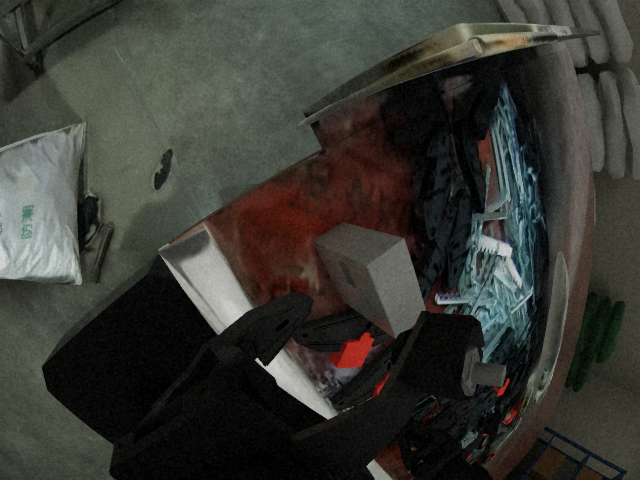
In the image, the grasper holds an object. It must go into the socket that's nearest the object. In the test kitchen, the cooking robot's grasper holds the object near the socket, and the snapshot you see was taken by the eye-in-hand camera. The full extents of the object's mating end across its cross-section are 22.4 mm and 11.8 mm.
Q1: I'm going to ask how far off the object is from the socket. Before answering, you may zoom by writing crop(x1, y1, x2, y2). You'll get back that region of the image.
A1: crop(190, 210, 400, 420)
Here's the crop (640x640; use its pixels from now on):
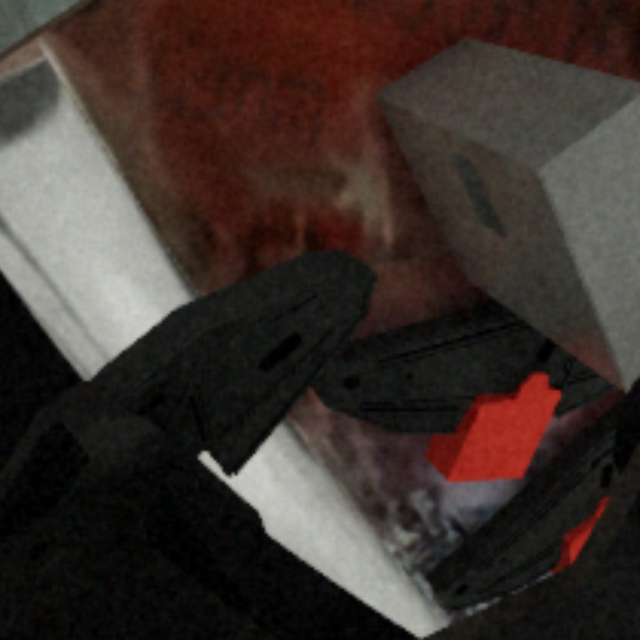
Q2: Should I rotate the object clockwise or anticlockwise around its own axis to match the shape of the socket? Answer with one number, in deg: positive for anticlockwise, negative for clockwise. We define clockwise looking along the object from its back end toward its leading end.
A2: 19
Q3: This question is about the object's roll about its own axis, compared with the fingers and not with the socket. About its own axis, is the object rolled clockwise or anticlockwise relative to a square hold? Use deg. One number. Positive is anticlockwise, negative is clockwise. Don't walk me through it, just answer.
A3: -21
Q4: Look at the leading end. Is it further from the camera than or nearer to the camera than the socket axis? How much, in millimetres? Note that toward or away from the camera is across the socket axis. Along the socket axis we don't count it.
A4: Hard to tell from this view: probably between 1 mm nearer and 10 mm further. I'd look again from closer, or from another side.
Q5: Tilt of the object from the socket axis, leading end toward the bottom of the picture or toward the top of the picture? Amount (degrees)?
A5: up, 7°
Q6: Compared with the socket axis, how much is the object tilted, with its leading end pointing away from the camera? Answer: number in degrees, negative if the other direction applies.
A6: 8
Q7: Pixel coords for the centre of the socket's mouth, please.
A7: [477, 193]
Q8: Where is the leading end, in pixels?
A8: [362, 263]
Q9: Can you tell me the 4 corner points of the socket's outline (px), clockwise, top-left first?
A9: [446, 148], [472, 161], [507, 238], [481, 222]
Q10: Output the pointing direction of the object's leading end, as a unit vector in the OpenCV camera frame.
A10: [0.71, -0.57, 0.42]
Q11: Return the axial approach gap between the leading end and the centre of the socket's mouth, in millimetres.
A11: 31 mm
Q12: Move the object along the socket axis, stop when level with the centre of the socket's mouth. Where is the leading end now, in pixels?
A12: [468, 191]
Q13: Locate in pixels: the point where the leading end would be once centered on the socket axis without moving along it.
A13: [368, 267]
